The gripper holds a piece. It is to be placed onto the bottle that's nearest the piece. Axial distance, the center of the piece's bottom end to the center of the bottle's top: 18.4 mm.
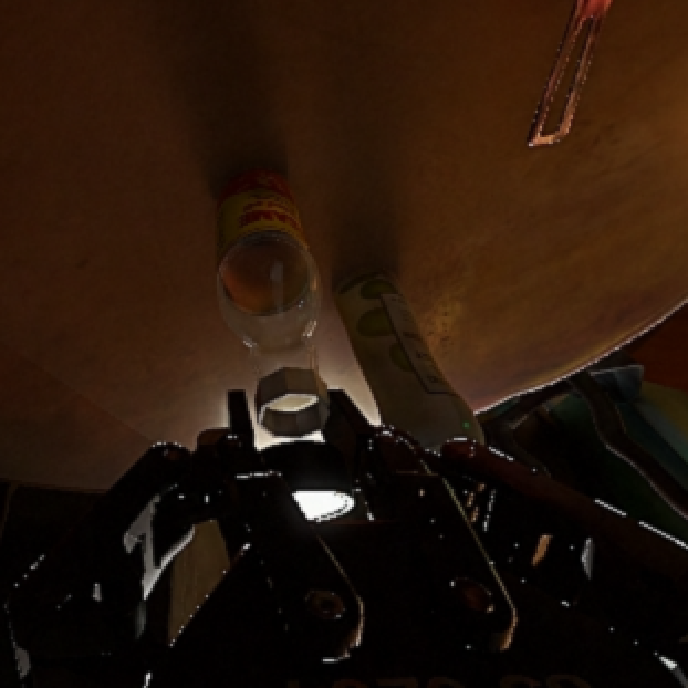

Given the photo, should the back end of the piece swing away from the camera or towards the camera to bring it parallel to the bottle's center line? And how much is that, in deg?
Towards, 9°

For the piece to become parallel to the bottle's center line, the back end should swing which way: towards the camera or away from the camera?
Towards

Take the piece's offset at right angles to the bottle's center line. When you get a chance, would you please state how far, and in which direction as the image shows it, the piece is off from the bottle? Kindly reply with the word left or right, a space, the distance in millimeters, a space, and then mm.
left 3.6 mm

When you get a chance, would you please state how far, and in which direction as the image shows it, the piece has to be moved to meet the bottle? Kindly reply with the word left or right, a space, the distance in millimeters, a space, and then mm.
right 3.6 mm

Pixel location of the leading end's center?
(292, 460)

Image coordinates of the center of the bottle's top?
(295, 417)

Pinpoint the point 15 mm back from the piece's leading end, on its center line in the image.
(300, 503)

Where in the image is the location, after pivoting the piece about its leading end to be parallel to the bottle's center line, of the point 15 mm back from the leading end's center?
(299, 500)

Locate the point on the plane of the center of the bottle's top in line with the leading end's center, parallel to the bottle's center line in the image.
(286, 419)
